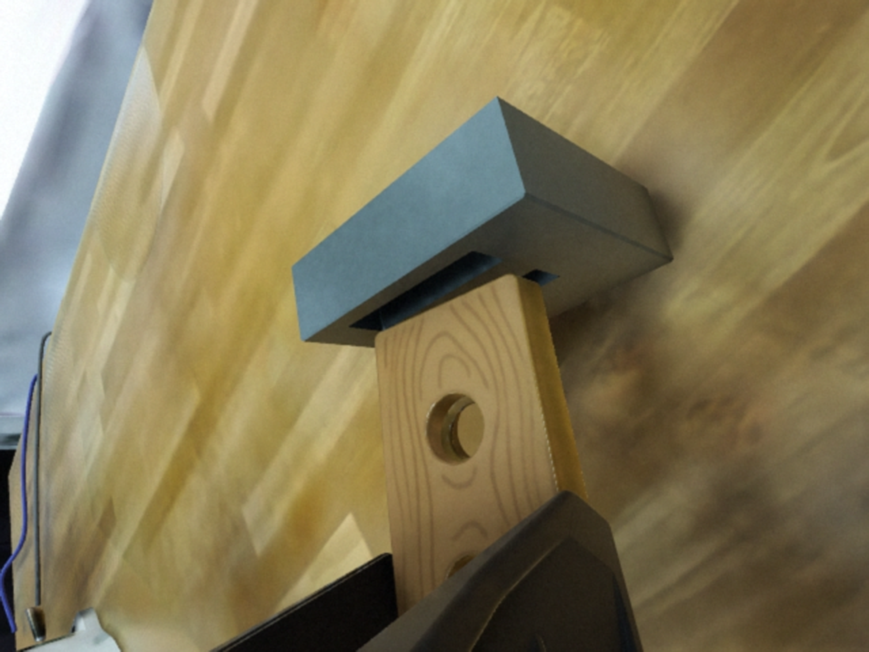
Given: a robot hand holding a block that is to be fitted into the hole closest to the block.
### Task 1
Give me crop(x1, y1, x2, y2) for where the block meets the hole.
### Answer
crop(280, 170, 750, 640)
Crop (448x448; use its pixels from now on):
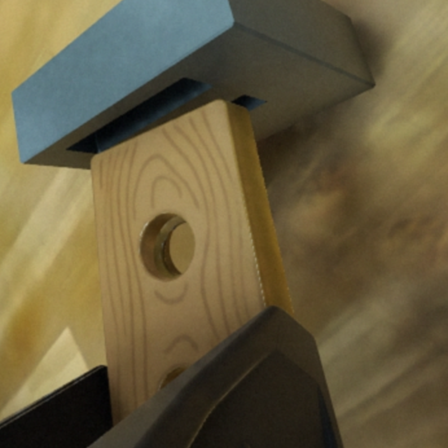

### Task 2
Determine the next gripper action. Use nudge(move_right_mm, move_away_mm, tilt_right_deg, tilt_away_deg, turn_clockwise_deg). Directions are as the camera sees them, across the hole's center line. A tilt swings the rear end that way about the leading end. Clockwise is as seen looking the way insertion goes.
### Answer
nudge(-5.8, 0.4, 4, 3, -4)

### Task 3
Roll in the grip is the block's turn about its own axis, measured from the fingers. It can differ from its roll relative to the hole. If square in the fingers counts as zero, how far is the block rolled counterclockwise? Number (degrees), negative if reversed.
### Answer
0
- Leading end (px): [162, 130]
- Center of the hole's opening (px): [134, 120]
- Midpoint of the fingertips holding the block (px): [190, 352]
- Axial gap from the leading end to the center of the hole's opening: 4.0 mm
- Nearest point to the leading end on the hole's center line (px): [138, 136]
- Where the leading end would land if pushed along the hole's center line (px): [158, 114]
